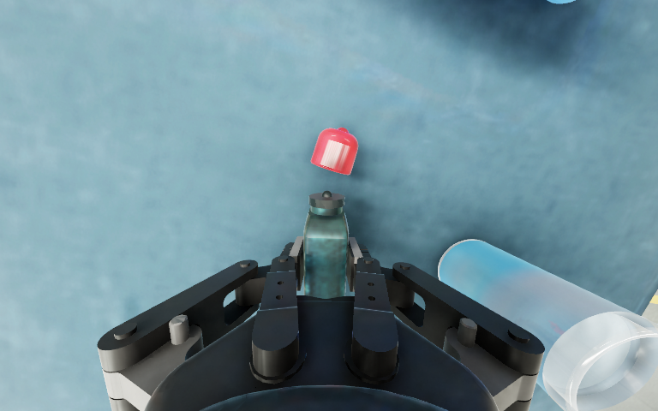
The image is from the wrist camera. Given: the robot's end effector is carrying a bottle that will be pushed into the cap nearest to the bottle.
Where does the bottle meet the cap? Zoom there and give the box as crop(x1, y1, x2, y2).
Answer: crop(230, 140, 390, 300)
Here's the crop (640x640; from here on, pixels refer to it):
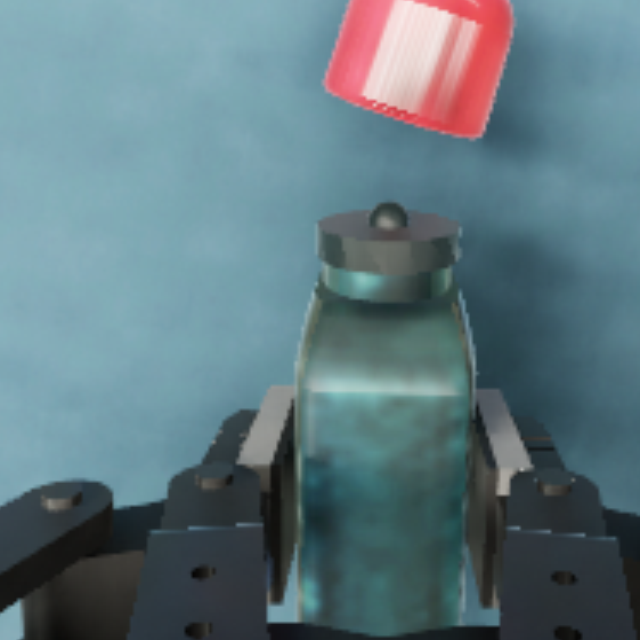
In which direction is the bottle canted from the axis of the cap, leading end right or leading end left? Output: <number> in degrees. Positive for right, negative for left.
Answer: -16
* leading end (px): (389, 200)
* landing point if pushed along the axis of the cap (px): (414, 123)
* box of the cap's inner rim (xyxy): [334, 91, 470, 137]
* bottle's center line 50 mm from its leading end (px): (383, 477)
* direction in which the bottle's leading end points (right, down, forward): [0.02, -0.96, -0.27]
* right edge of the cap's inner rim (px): (471, 136)
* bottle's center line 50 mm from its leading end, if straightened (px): (305, 468)
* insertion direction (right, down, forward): [0.30, -0.92, -0.24]
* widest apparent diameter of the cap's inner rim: 143 px
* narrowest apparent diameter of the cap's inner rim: 11 px
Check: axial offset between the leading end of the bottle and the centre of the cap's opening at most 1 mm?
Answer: no
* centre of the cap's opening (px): (402, 114)
